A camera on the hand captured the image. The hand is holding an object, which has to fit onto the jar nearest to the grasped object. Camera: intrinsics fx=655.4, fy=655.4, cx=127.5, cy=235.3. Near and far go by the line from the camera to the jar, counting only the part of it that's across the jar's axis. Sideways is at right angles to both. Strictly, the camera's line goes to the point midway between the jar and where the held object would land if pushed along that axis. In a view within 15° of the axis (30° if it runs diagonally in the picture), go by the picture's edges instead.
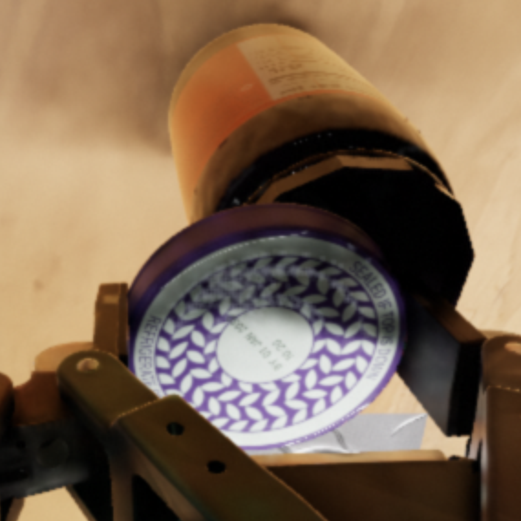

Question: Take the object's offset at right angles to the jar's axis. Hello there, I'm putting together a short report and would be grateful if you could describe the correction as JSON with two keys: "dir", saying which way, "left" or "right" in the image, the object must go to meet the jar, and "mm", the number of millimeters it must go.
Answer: {"dir": "right", "mm": 24.7}

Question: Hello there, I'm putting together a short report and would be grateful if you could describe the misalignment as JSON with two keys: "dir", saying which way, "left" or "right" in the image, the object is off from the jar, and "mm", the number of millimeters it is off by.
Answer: {"dir": "left", "mm": 24.7}

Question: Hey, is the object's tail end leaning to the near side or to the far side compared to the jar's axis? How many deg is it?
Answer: 1 deg to the far side
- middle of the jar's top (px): (349, 277)
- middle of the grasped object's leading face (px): (257, 324)
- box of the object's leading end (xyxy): [121, 201, 396, 424]
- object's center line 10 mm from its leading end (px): (266, 350)
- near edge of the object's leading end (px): (205, 215)
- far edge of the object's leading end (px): (300, 414)
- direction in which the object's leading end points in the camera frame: [-0.03, -0.49, 0.87]
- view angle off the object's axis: 39 deg
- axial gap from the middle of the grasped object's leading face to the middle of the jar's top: 7.0 mm
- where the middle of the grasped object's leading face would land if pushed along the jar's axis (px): (252, 307)
